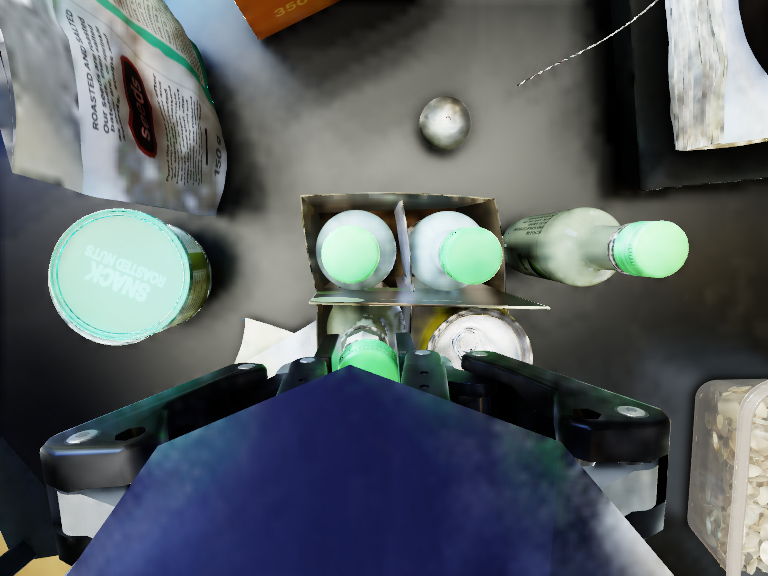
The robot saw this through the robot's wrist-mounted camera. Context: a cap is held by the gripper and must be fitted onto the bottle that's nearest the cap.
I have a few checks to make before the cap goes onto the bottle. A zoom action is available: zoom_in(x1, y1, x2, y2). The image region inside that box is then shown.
zoom_in(330, 310, 430, 410)
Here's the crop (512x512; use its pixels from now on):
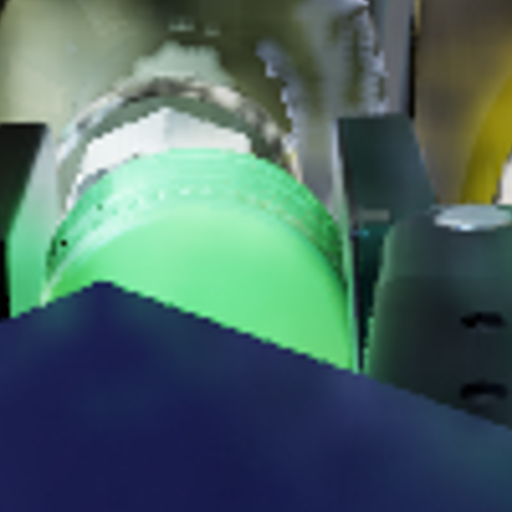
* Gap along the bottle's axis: 12.8 mm
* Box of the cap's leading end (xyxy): [43, 144, 354, 446]
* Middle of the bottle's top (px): (167, 255)
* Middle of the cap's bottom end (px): (198, 296)
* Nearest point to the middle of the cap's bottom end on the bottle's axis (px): (162, 298)
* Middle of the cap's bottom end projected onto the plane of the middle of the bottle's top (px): (201, 253)
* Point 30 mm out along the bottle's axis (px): (154, 369)
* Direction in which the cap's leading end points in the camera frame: [-0.03, -0.11, 0.99]
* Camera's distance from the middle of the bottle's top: 19.1 cm
